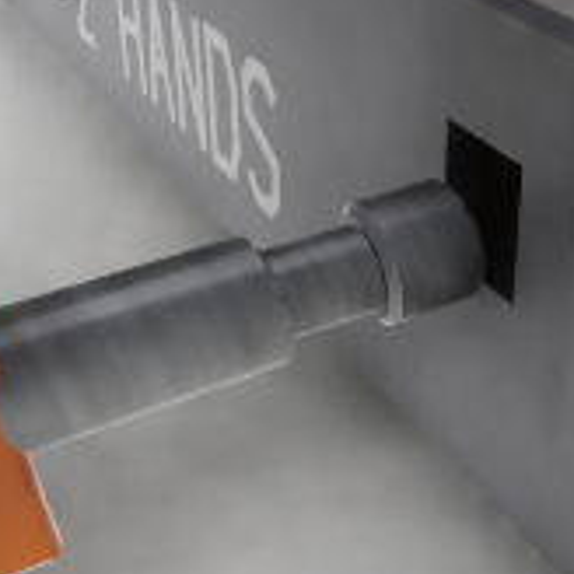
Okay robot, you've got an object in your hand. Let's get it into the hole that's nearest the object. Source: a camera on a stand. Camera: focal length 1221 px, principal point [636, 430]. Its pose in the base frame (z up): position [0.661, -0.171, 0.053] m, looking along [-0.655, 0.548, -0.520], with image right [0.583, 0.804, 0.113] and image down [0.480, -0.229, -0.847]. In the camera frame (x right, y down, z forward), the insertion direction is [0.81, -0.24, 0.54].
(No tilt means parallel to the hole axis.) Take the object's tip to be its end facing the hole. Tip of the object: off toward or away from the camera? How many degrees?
Toward, 2°
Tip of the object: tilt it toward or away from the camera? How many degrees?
Away, 2°
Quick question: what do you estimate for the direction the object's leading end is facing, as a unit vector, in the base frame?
[-0.02, 0.99, 0.15]
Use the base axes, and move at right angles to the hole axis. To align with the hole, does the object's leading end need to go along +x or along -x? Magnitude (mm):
0.4 mm +x
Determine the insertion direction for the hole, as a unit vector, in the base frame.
[0.00, 1.00, 0.01]
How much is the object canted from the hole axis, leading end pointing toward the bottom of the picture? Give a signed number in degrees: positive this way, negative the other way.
-7
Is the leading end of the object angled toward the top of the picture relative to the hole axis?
yes
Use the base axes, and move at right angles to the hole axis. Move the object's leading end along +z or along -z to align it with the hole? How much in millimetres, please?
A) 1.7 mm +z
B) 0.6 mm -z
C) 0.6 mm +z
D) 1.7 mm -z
A
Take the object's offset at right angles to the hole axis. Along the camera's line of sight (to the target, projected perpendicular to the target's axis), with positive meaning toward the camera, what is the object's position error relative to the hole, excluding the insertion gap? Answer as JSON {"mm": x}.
{"mm": -1.1}
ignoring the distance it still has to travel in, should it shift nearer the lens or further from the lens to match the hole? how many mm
nearer the lens, 1.1 mm
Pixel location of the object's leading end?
[457, 236]
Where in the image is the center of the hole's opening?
[480, 210]
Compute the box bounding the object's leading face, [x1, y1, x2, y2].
[427, 176, 489, 295]
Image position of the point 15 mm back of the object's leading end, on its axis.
[237, 308]
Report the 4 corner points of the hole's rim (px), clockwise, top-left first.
[447, 117], [522, 165], [514, 306], [444, 250]
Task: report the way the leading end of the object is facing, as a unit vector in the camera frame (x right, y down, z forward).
[0.80, -0.36, 0.48]
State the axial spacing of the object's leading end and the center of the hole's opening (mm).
1.4
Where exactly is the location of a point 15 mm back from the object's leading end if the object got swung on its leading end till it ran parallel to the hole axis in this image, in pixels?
[230, 276]
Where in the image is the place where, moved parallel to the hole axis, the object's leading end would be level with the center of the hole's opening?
[476, 233]
